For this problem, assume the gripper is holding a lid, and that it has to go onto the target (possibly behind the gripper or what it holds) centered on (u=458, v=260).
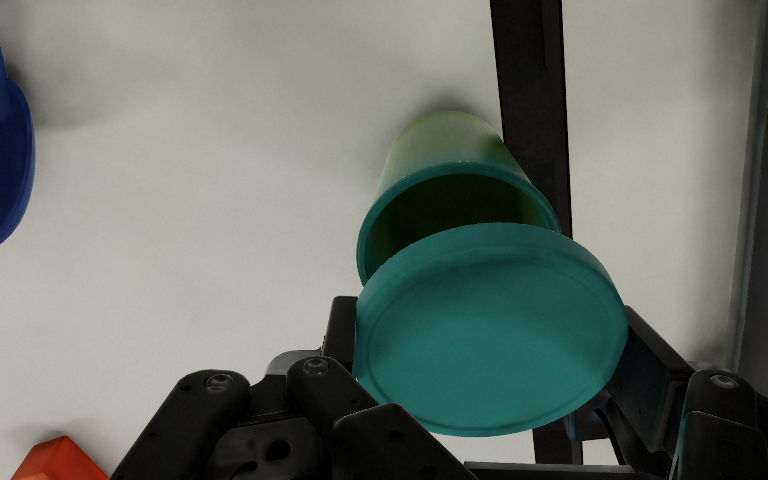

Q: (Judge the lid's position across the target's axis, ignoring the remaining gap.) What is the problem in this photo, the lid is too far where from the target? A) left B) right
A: B
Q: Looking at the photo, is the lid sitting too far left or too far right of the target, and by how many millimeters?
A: Too far right, 3.9 mm
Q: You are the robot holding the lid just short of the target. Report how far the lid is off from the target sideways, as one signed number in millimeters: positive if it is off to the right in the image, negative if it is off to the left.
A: +3.9 mm
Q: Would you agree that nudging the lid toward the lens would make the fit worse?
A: No
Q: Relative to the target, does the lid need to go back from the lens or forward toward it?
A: Forward toward the lens, 2.5 mm.
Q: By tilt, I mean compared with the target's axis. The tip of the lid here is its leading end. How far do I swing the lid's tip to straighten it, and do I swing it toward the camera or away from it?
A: 6°, away from the camera
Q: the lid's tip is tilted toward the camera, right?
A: yes
